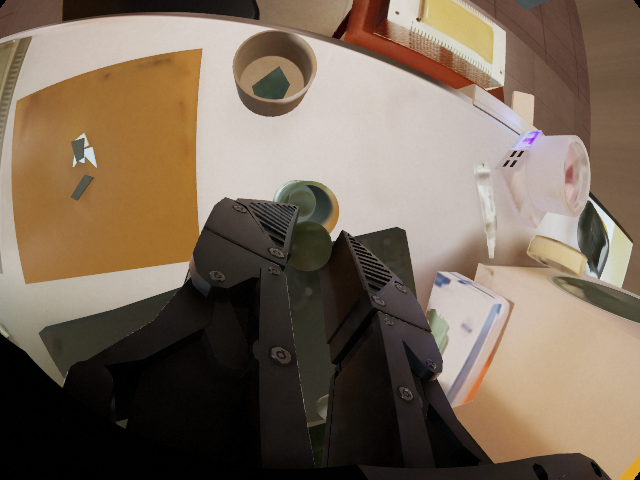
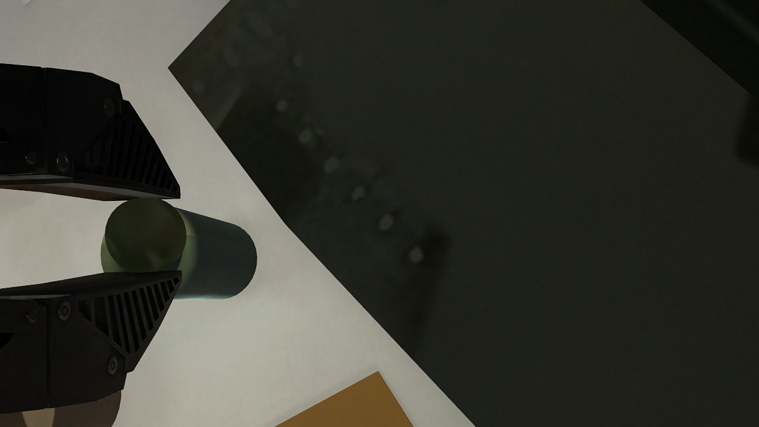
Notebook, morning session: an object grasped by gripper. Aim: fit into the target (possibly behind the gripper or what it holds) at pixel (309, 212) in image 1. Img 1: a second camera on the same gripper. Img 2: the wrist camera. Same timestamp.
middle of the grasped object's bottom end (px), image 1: [308, 244]
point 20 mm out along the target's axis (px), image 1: [315, 216]
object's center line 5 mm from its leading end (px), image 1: [307, 247]
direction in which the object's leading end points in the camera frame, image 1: [0.06, -0.24, 0.97]
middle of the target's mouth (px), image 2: [143, 249]
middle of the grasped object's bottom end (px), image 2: [150, 234]
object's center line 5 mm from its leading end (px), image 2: [143, 236]
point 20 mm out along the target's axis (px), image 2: [110, 245]
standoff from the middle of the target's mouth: 19.6 mm
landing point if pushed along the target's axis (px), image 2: [180, 239]
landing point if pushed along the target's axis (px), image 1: [302, 237]
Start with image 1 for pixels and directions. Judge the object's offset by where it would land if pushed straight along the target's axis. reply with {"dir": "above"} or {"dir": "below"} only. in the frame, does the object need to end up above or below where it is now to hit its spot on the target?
{"dir": "above"}
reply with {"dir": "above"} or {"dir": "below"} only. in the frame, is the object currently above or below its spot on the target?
{"dir": "below"}
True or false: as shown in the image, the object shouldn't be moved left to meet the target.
True
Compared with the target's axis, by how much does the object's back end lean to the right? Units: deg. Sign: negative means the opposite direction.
-16
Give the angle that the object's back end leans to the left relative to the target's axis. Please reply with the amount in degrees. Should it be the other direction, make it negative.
16
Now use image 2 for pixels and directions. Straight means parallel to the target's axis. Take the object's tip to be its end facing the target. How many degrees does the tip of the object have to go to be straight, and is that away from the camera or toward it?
10°, toward the camera
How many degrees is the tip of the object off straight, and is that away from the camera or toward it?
10°, away from the camera
